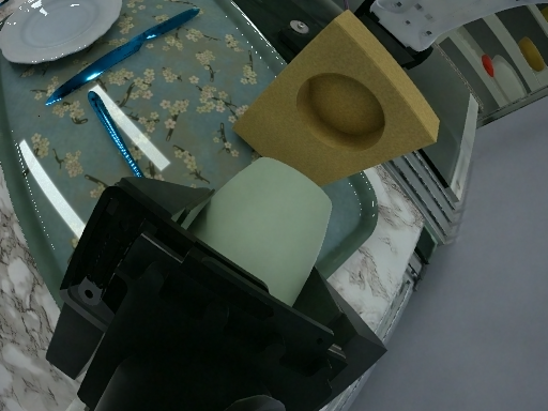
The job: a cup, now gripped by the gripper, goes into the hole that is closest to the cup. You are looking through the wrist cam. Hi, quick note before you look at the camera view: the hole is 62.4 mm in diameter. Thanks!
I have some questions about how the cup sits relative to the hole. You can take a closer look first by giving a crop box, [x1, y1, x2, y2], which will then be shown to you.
[130, 30, 430, 330]
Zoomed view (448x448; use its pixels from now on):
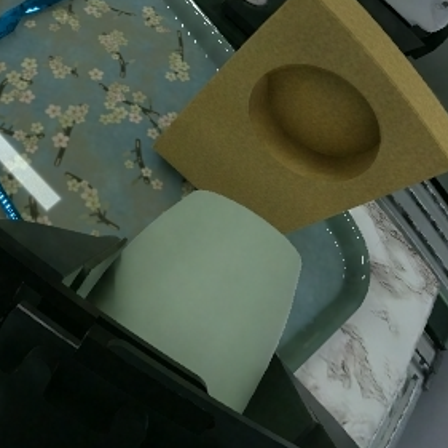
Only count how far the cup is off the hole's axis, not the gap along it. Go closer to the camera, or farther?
Closer.
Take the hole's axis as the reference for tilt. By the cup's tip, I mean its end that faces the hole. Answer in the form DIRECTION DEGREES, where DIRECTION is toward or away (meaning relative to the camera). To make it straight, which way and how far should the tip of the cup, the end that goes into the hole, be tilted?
away 19
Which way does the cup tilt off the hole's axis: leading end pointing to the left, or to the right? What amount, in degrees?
right, 1°
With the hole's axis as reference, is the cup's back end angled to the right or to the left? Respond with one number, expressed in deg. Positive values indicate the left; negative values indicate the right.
1
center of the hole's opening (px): (311, 127)
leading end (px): (246, 229)
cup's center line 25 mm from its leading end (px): (209, 284)
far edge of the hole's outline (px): (286, 167)
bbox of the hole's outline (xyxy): [248, 64, 380, 181]
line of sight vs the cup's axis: 76°
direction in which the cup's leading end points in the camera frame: [0.55, -0.82, 0.14]
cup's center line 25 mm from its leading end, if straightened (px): (213, 280)
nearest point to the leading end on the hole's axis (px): (254, 216)
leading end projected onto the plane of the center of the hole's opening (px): (303, 141)
